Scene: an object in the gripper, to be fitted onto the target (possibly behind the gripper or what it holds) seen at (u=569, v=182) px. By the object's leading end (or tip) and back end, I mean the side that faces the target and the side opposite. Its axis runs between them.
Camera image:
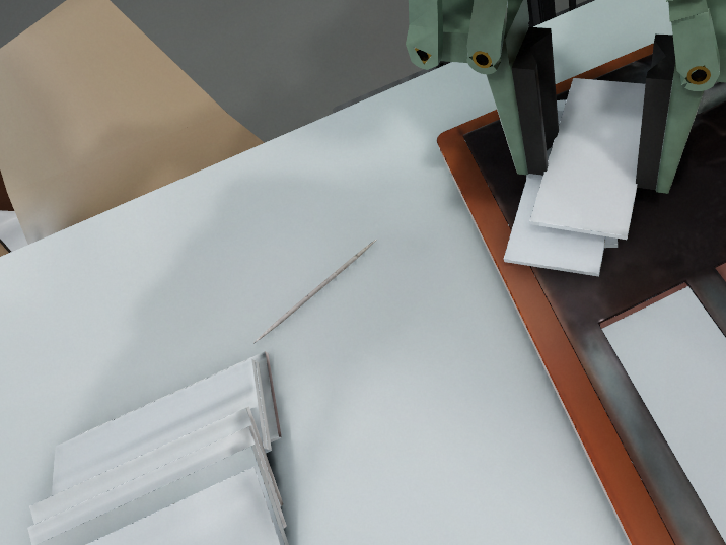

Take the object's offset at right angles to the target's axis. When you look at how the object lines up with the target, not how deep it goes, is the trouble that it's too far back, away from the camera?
Yes
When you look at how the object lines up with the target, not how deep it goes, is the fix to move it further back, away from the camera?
No
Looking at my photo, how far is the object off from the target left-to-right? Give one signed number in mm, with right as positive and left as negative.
+11 mm
